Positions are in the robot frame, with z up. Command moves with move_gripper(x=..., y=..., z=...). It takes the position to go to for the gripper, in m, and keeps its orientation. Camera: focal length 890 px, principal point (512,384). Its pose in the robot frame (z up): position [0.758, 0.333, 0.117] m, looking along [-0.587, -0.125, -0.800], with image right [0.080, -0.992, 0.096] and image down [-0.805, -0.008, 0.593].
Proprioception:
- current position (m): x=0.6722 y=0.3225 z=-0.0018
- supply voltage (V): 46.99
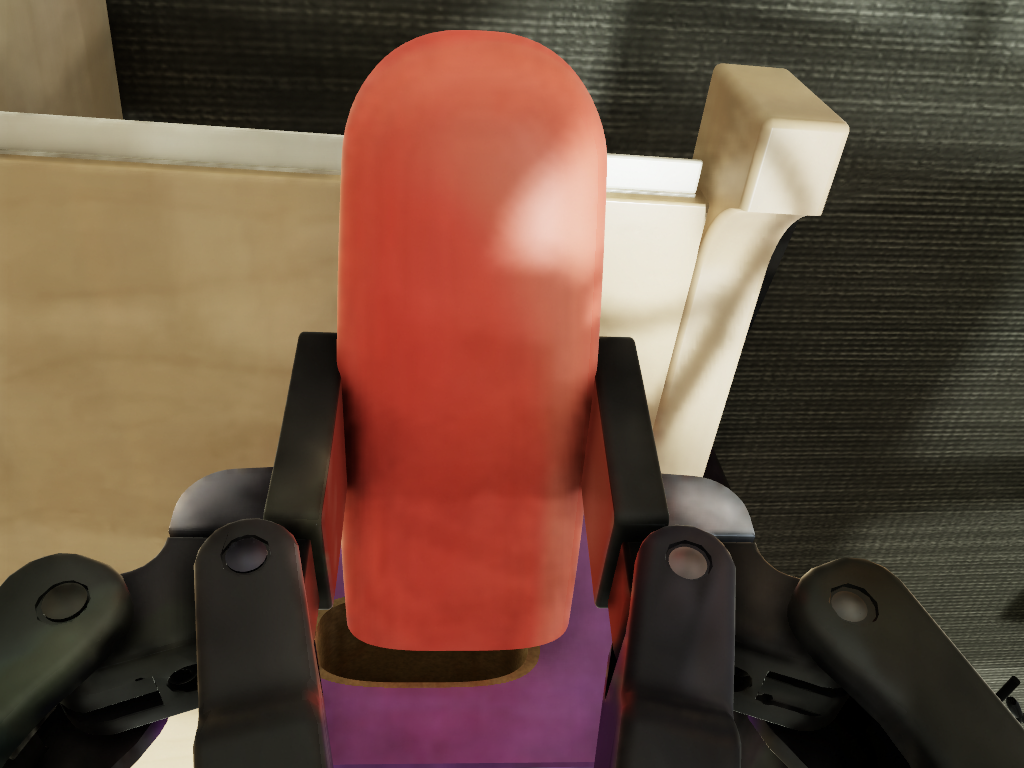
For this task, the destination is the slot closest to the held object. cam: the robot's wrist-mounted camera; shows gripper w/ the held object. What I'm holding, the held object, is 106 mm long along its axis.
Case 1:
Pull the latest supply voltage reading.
46.99 V
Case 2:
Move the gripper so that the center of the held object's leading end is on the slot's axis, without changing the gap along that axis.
move_gripper(x=0.6722, y=0.3290, z=-0.0076)
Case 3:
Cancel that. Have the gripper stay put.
move_gripper(x=0.6722, y=0.3225, z=-0.0018)
